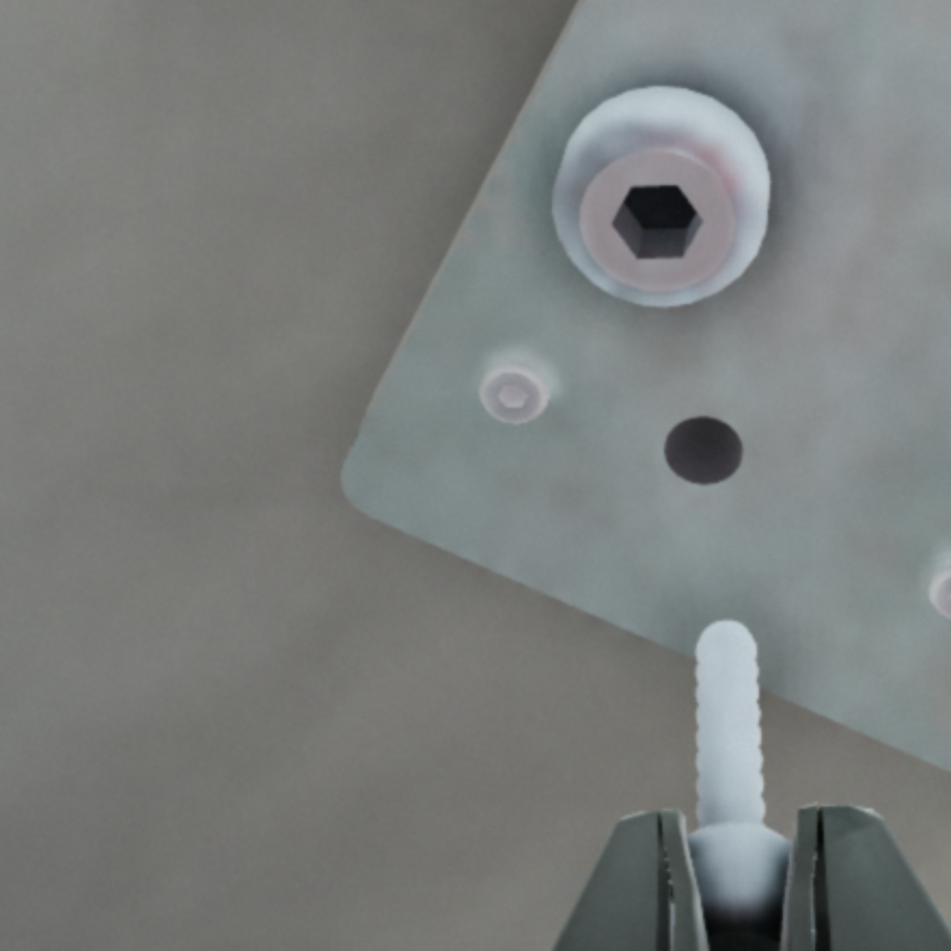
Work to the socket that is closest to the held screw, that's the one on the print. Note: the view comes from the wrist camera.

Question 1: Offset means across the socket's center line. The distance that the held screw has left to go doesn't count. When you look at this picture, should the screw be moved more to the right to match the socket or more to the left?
left

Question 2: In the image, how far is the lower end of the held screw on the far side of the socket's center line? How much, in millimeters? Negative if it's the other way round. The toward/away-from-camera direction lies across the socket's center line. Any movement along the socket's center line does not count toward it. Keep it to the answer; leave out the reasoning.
7.2

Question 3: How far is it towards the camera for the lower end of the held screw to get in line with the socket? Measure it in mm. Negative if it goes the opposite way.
7.2

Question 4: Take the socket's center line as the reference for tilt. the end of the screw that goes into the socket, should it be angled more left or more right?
right

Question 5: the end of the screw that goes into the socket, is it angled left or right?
left
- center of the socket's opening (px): (703, 450)
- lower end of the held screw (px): (726, 641)
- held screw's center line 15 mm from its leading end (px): (730, 820)
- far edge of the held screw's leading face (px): (723, 666)
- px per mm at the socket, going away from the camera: 13.6
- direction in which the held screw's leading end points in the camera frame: [-0.05, -0.38, 0.92]
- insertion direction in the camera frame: [0.02, -0.38, 0.92]
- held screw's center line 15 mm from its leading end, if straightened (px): (710, 820)
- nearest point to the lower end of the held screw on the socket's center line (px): (693, 536)
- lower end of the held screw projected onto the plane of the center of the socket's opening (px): (733, 550)
